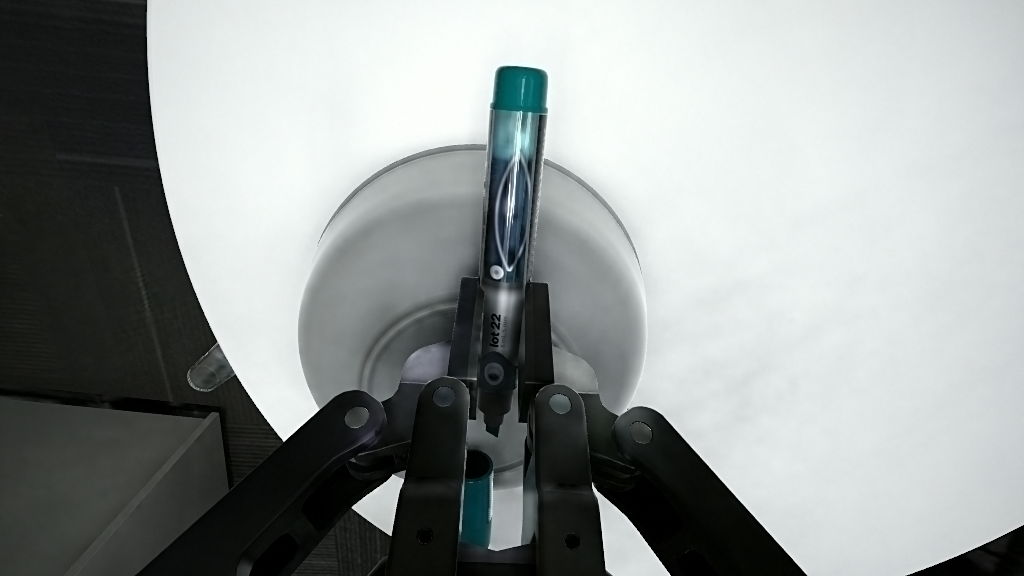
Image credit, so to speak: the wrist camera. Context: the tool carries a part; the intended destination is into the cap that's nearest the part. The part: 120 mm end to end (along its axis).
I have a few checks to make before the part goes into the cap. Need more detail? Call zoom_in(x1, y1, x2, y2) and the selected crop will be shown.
zoom_in(410, 360, 570, 520)
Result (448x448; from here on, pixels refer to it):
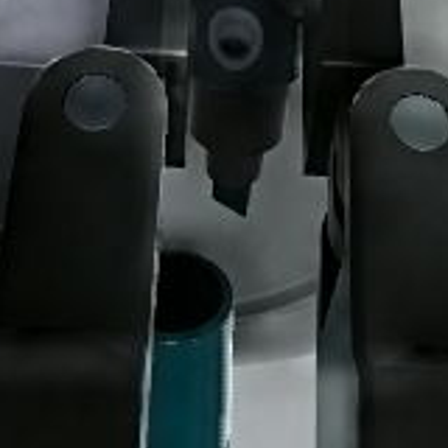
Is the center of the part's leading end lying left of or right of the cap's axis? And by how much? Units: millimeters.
Right, 7.5 mm
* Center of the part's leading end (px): x=236, y=206
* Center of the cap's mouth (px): x=173, y=293
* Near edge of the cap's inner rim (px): x=169, y=333
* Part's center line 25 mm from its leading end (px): x=249, y=47
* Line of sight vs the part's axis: 47°
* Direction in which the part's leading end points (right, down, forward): [-0.08, 0.91, 0.41]
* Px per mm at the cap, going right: 7.4
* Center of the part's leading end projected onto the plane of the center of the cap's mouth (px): x=228, y=297
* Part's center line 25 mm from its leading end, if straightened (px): x=250, y=45
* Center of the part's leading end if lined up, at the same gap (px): x=179, y=201
